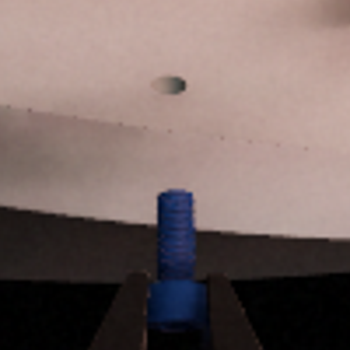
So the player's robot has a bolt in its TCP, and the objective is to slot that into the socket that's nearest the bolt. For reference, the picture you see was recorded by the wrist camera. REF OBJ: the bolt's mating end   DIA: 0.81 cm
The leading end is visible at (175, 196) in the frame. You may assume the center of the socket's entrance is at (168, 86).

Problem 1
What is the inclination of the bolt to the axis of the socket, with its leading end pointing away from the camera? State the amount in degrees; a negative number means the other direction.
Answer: 0
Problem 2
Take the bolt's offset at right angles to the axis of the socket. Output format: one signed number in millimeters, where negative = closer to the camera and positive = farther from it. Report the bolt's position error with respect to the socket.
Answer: -5.5
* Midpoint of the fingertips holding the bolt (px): (180, 277)
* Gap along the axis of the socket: 3.21 cm
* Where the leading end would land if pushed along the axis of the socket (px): (174, 73)
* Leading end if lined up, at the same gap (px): (168, 206)
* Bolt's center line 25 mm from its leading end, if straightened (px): (176, 309)
